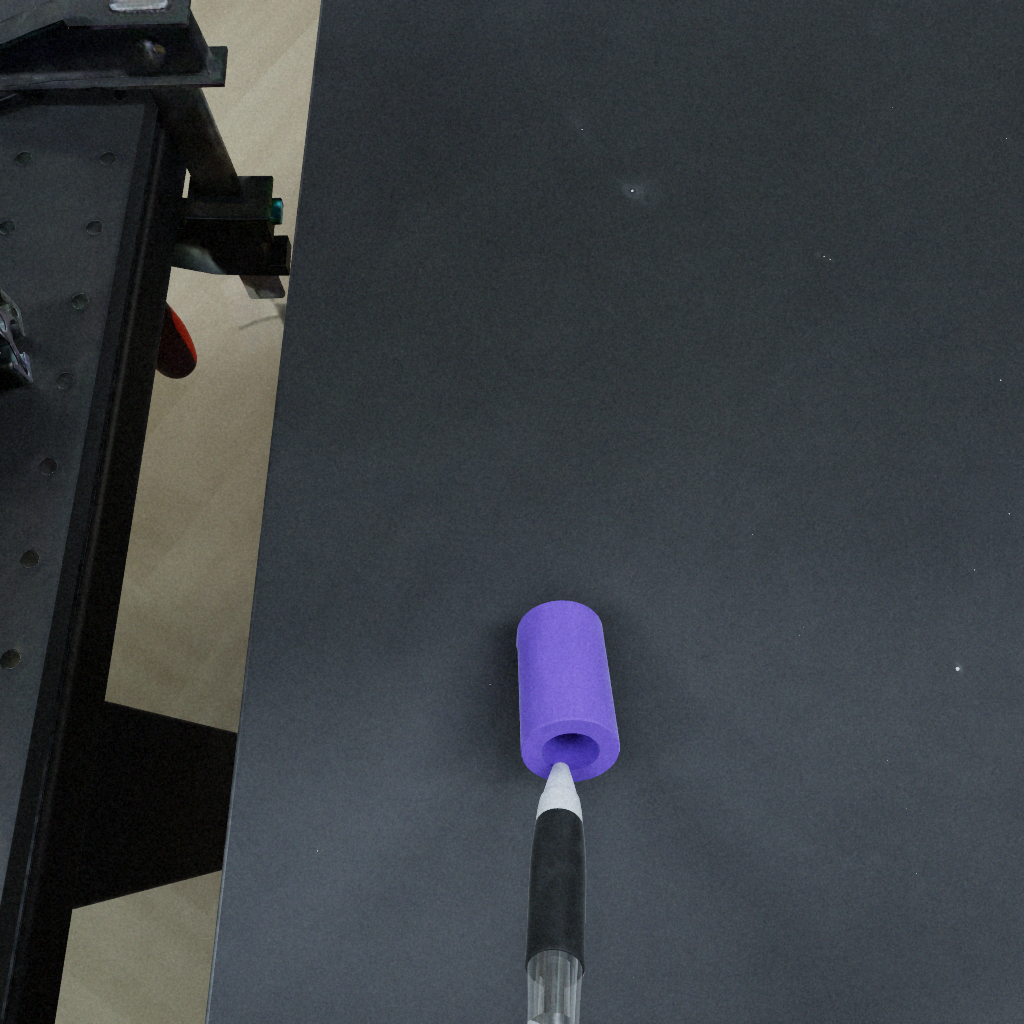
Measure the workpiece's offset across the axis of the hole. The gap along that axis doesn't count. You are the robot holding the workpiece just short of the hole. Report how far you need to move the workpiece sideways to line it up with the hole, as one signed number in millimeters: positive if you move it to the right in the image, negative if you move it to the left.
+3 mm
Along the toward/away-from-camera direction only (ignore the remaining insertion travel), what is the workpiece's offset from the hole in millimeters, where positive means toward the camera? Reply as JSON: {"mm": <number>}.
{"mm": -4}
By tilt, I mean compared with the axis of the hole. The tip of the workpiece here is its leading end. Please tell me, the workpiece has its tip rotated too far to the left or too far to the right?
Too far to the right.
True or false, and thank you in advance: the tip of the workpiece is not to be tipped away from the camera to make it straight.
True
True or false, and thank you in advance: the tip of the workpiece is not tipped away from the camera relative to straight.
False
